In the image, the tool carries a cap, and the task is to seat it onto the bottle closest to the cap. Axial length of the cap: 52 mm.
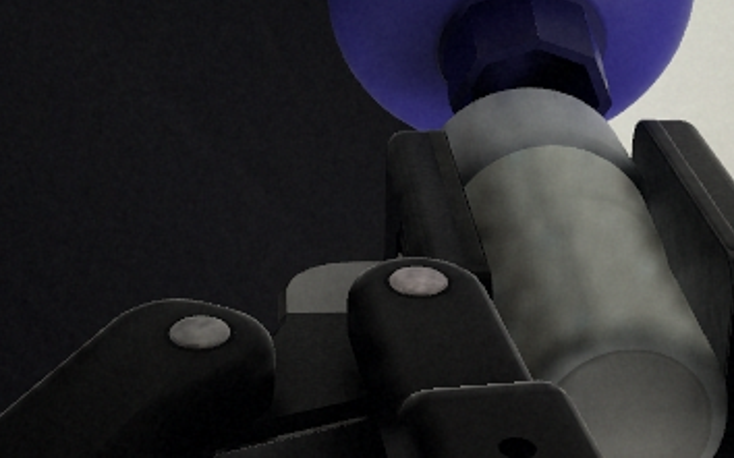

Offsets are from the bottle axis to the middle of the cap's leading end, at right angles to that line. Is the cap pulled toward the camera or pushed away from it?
pushed
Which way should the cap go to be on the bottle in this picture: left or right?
right
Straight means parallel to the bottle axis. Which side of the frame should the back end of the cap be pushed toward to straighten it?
Left
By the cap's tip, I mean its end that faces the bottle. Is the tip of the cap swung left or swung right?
It's swung left.
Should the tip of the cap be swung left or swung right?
It should be swung right.
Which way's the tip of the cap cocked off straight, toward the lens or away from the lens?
Away
